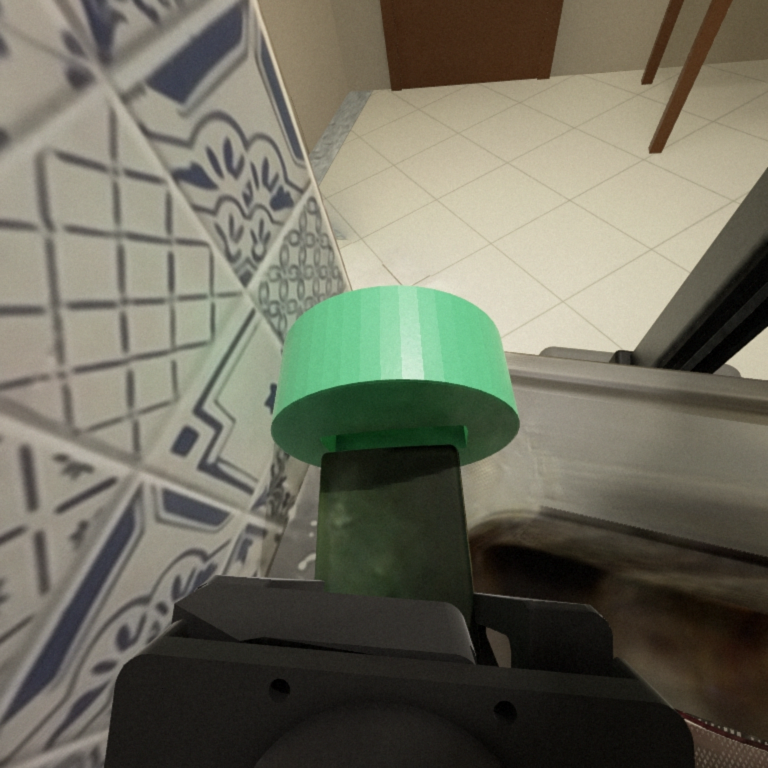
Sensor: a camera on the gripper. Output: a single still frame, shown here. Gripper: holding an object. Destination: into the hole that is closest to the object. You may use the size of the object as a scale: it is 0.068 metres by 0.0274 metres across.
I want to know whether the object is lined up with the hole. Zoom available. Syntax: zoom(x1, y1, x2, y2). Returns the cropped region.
zoom(210, 390, 530, 710)
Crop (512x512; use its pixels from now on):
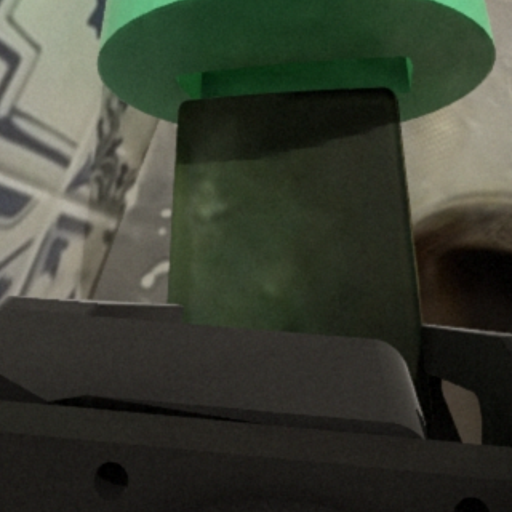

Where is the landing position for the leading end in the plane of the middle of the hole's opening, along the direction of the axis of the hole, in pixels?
x=287, y=85

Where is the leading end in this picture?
x=288, y=99

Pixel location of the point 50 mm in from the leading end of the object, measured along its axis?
x=293, y=273

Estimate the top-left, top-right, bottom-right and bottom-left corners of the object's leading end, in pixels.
x=175, y=95, x=393, y=80, x=391, y=103, x=200, y=115

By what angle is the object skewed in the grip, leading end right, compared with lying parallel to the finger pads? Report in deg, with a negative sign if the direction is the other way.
-5.2

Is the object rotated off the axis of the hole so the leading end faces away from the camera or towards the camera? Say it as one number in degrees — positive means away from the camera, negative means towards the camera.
-4.5

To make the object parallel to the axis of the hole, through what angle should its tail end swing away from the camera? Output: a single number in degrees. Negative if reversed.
-4.5

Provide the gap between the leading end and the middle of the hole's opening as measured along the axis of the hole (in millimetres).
5 mm

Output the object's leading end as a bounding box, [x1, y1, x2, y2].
[175, 80, 393, 115]

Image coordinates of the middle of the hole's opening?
x=295, y=83

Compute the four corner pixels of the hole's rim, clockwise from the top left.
x=168, y=73, x=413, y=52, x=410, y=92, x=199, y=107

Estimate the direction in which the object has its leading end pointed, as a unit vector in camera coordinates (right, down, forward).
[-0.02, -0.90, 0.44]
